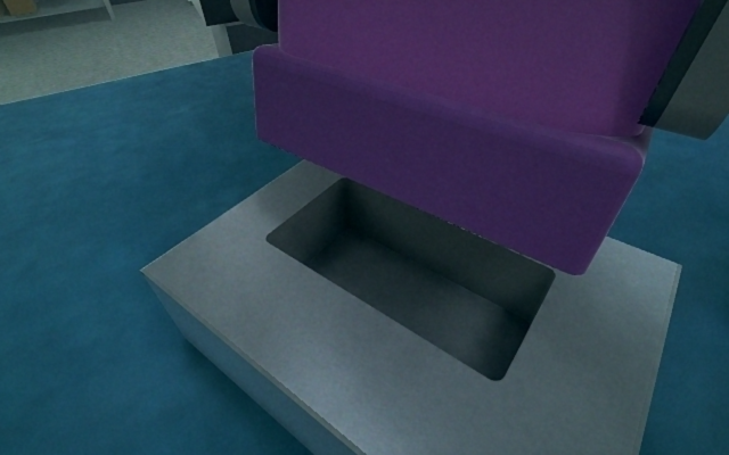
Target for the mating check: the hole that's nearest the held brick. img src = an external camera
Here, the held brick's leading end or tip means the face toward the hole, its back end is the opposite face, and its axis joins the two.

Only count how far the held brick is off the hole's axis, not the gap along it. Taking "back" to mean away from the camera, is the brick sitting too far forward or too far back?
too far forward
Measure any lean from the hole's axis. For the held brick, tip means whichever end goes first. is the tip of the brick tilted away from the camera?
no
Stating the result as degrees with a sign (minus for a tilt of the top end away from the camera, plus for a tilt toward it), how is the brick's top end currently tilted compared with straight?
-11°
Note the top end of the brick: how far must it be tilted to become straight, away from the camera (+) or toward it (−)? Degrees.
-11°
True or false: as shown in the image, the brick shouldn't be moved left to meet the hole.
False
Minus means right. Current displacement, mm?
-3.6 mm
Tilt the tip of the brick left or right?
Right
